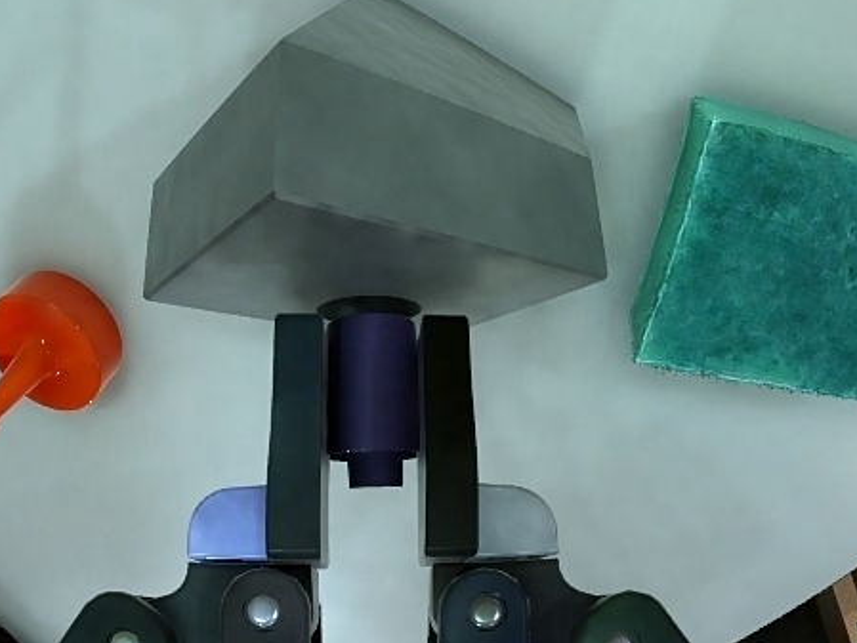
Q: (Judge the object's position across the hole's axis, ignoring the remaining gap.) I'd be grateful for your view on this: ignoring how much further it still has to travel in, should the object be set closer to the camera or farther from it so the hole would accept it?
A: farther

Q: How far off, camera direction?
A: 2.3 mm too close to the camera.

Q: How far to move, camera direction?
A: 2.3 mm away from the camera.
